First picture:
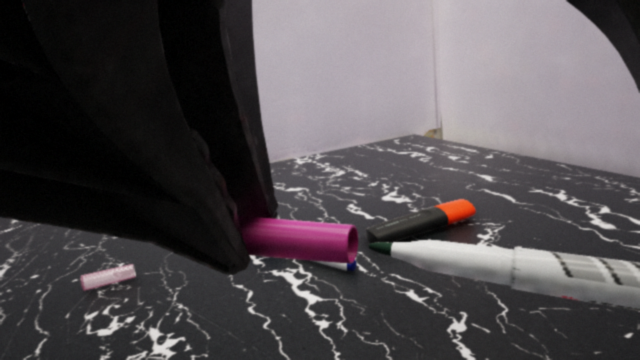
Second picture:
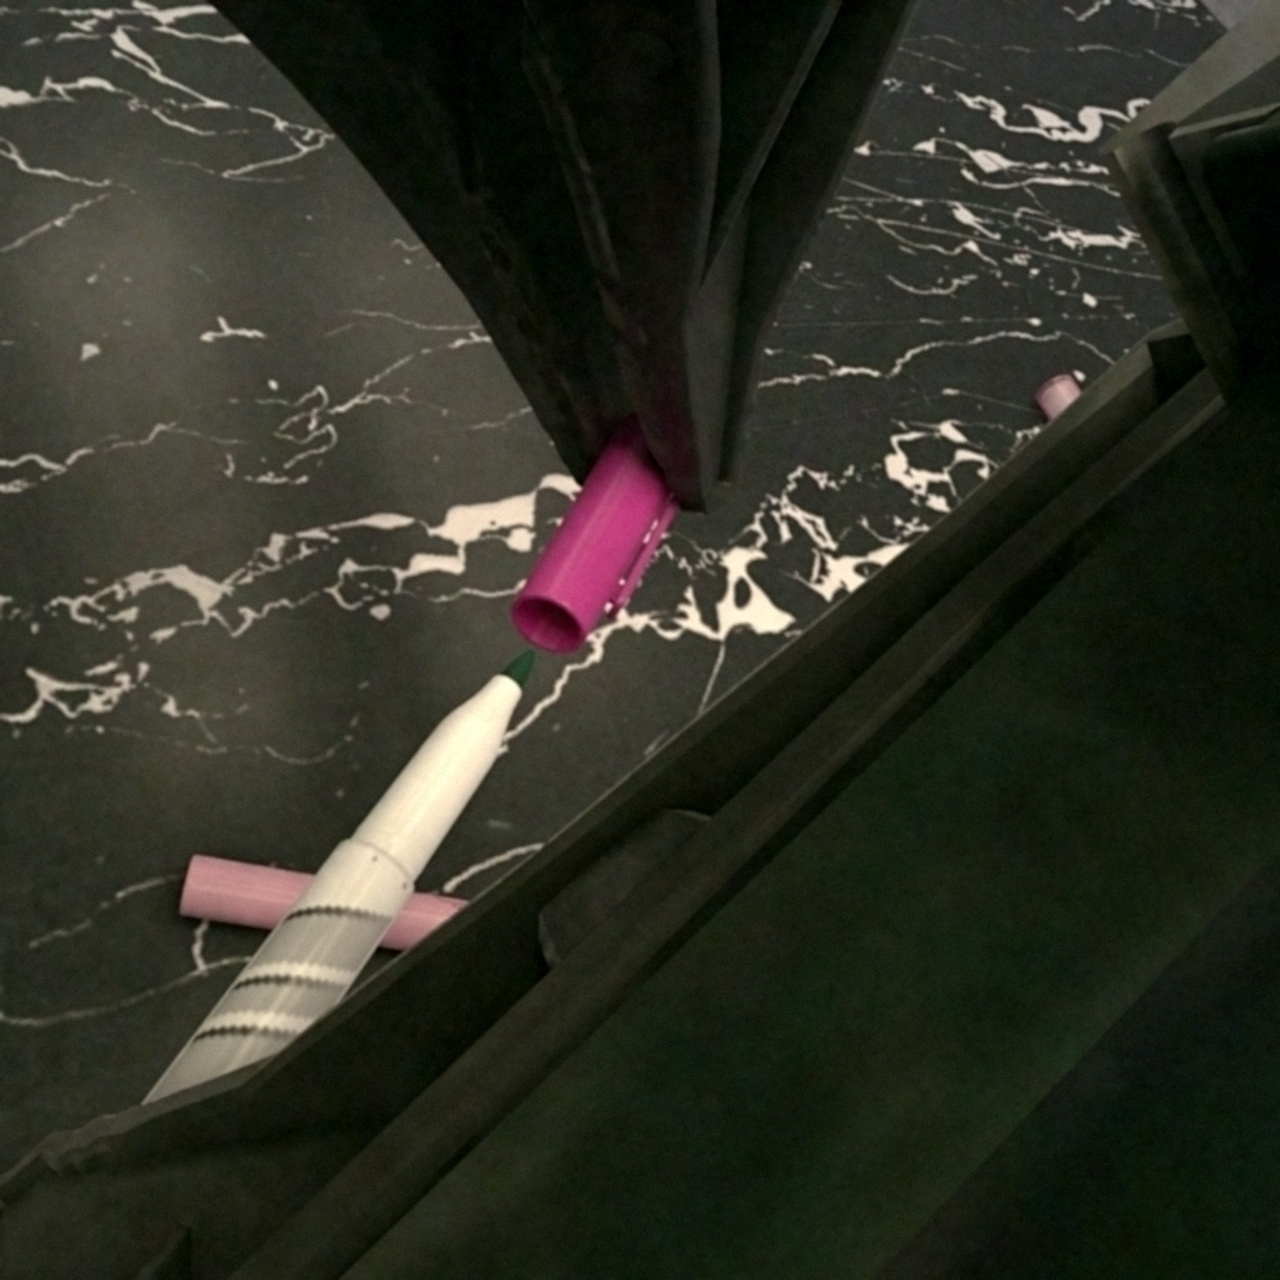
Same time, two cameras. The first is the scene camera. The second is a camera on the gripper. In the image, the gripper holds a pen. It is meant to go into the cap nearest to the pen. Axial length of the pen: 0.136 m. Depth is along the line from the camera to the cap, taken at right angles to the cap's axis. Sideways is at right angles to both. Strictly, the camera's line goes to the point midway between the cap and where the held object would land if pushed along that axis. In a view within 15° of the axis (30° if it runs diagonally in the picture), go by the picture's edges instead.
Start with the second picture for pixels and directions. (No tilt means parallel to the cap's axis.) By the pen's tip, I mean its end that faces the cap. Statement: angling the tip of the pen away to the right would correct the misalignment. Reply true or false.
false
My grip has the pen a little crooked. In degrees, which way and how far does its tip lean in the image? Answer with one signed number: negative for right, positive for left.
-4.5°
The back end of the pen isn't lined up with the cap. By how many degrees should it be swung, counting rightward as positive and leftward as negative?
+4.5°
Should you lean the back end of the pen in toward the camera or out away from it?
toward
